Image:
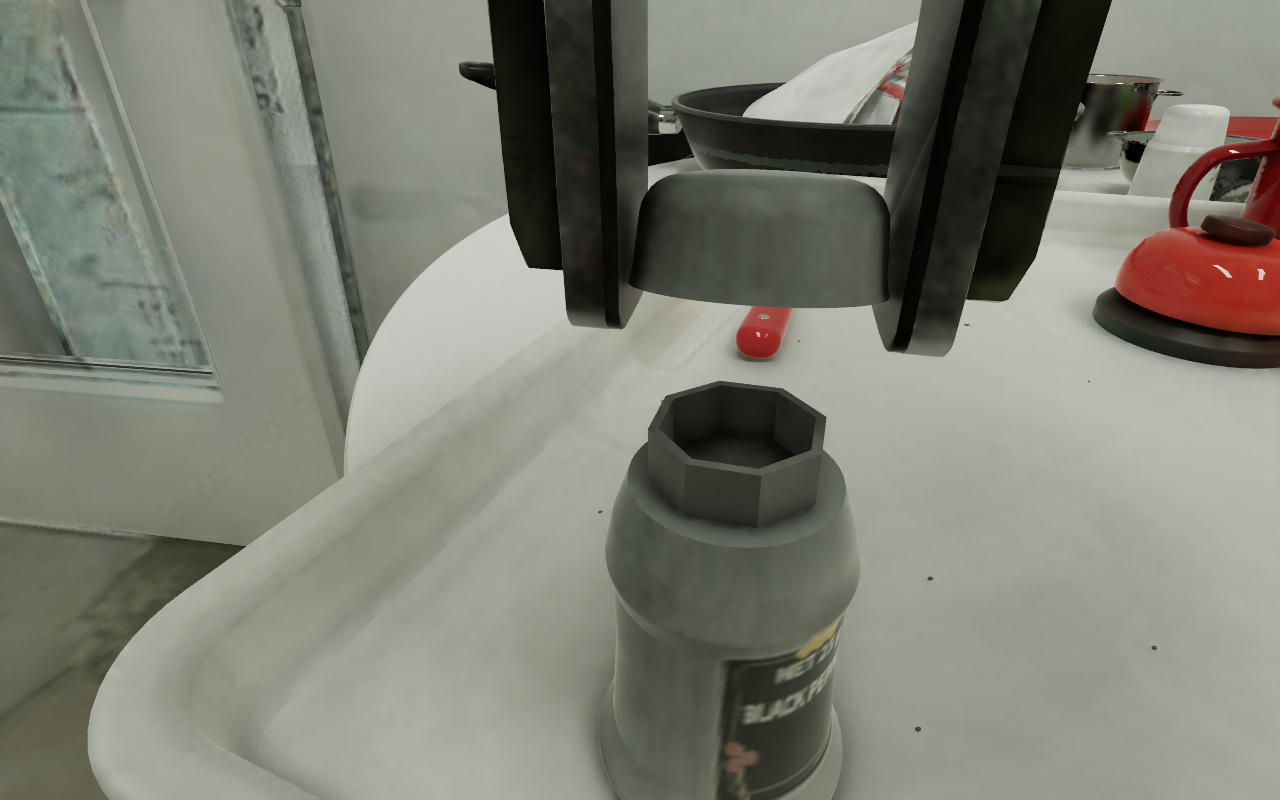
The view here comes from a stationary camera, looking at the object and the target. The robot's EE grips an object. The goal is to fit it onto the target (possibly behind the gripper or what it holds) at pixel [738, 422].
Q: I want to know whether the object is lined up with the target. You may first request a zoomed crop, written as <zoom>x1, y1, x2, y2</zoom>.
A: <zoom>500, 150, 990, 640</zoom>
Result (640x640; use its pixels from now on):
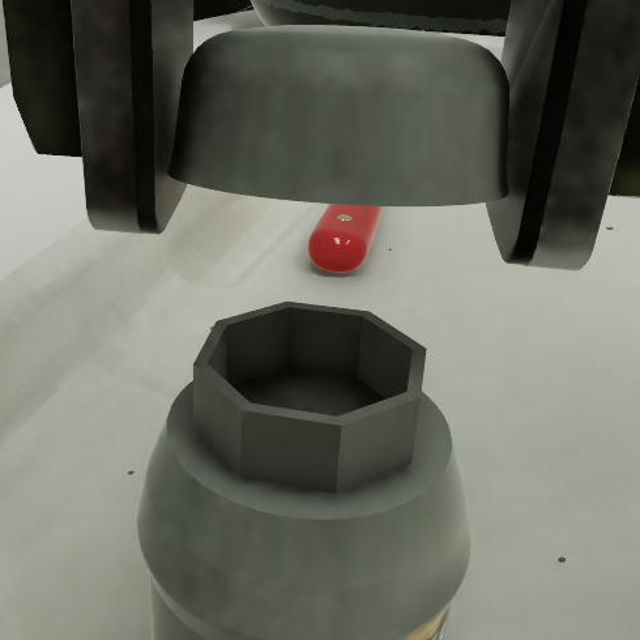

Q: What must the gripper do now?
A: Swing the object's tail end 13° toward the camera, pivoting on its leading end. Move the object 1.5 mm away from the camera. Then push it straight on.
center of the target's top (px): [311, 356]
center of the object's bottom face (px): [333, 178]
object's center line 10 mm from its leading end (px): [343, 66]
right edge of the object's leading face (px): [506, 188]
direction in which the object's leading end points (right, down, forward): [-0.04, 0.96, 0.29]
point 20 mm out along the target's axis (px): [323, 176]

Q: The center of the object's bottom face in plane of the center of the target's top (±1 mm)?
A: no
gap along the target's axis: 20.4 mm
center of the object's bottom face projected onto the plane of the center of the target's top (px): [320, 364]
